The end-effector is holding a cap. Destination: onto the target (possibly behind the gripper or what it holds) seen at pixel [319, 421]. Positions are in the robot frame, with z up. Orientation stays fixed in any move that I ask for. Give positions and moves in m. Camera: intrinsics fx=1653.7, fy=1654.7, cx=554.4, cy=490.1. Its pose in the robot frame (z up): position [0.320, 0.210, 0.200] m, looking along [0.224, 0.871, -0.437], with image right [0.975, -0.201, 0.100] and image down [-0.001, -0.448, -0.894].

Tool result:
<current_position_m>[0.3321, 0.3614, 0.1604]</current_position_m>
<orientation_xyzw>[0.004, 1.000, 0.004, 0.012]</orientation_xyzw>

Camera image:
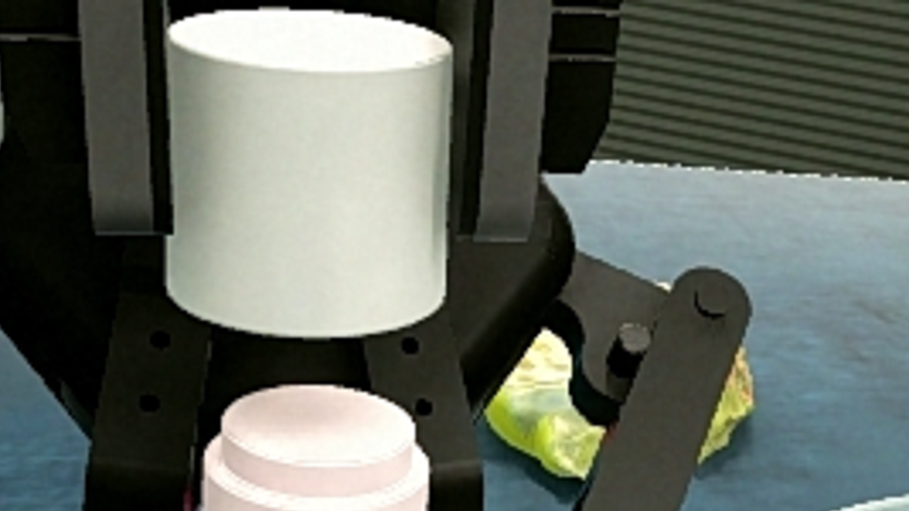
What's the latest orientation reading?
[0.004, 1.000, 0.004, 0.012]
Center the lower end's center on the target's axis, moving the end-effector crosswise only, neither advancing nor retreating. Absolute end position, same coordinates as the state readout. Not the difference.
[0.3337, 0.3600, 0.1604]
